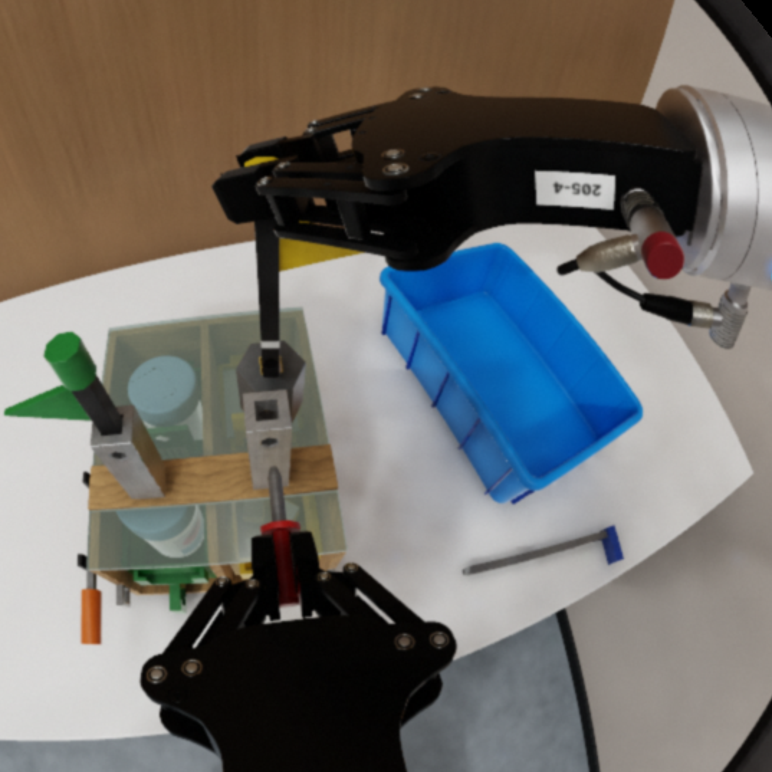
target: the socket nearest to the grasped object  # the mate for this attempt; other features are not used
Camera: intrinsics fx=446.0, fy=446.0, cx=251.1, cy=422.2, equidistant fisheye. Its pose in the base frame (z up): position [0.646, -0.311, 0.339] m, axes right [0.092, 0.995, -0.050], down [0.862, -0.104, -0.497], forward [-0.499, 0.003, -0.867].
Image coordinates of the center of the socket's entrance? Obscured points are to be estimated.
[270, 364]
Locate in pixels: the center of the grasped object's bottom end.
[271, 372]
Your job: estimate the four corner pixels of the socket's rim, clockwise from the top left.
[260, 358], [279, 356], [282, 371], [262, 373]
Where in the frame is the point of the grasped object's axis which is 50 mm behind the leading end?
[269, 306]
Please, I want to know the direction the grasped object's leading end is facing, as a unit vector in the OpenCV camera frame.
[0.05, 0.50, 0.86]
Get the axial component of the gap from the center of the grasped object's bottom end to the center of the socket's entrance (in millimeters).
1 mm
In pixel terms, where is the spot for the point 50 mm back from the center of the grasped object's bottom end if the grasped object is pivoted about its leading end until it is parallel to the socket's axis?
[269, 307]
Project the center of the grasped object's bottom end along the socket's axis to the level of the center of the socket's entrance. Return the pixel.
[271, 373]
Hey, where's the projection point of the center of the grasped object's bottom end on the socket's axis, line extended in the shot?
[270, 363]
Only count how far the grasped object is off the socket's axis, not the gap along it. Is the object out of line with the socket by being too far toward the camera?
Yes
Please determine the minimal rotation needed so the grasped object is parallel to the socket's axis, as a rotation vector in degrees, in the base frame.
[0, 1, 0]
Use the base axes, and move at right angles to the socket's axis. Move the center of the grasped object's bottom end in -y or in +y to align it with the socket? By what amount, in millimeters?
+y, 1 mm
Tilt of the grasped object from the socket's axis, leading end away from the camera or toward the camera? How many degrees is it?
Toward, 1°
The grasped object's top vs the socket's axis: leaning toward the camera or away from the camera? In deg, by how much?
Away, 1°
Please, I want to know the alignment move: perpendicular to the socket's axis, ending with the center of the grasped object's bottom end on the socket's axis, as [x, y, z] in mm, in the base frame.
[-5.9, 0.5, 0.0]
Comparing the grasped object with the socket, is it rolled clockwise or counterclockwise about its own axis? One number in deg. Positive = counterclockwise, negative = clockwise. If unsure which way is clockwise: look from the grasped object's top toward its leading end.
-6
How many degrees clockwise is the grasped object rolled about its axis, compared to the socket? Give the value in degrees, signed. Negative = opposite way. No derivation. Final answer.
+6
